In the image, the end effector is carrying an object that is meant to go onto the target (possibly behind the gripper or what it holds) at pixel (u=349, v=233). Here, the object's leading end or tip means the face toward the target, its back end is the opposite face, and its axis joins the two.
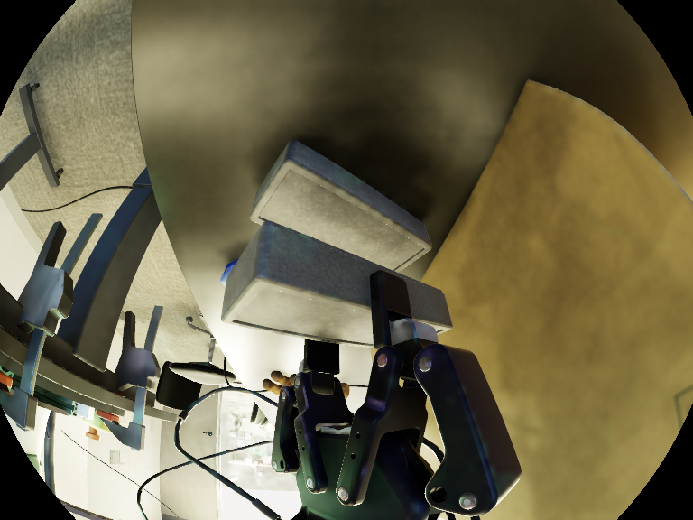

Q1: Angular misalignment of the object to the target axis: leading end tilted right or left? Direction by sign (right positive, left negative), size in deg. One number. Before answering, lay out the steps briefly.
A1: Leading end at [349, 284]
20 mm back along its center line: [352, 316]
If it were straight, that would be at [352, 315]
The difference has a component of 0.1 px right
At about 1.86 px/mm, that's 0.1 / 1.86 = 0.1 mm
Its back end leans asin(0.1 / 20) = 0° that way
=> 0
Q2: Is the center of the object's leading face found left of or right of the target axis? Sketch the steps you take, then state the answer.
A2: Leading end at [349, 284], target at [349, 233]
Gap along the axis ≈ 39.9 mm
Pushed straight on, it lands at [344, 234]
Its miss has a component of 5.3 px left
Scale that way ≈ 1.49 px/mm
Offset = 5.3 / 1.49 = 3.6 mm
=> Left
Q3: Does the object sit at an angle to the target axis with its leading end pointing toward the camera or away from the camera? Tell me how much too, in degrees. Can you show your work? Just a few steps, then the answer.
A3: If it were straight, the object would be seen about 57° from end-on
It's seen about 62° from end-on
Its back end leans 62 - 57 = 5° away from the camera, so its leading end points toward the camera
=> 5° toward
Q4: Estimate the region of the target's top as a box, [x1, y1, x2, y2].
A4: [246, 156, 435, 280]
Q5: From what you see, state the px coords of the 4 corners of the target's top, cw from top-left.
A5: [287, 156], [435, 247], [387, 280], [246, 219]
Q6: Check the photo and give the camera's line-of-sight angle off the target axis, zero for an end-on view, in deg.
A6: 46
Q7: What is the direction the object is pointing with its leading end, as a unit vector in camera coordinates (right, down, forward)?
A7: [-0.08, -0.83, 0.55]
